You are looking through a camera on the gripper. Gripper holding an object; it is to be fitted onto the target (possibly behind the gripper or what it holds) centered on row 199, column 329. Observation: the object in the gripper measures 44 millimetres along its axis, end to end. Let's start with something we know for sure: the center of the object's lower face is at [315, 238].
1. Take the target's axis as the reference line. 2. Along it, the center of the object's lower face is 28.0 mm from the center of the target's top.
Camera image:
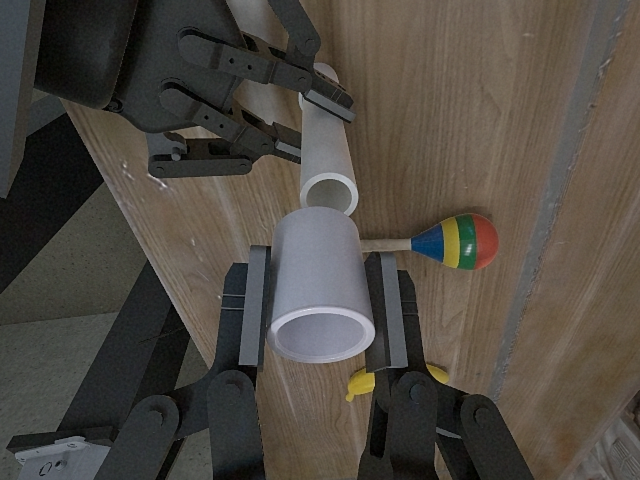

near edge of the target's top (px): [327, 172]
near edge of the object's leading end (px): [312, 205]

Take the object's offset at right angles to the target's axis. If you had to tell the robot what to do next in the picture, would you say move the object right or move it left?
I'd say move it right.
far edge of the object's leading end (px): [318, 266]
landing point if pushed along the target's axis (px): [314, 201]
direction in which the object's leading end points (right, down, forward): [-0.05, -0.71, 0.70]

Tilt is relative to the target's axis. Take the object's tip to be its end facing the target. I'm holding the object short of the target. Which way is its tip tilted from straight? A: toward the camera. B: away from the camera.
A

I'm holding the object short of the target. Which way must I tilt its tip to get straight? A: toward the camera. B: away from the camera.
B
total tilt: 8°
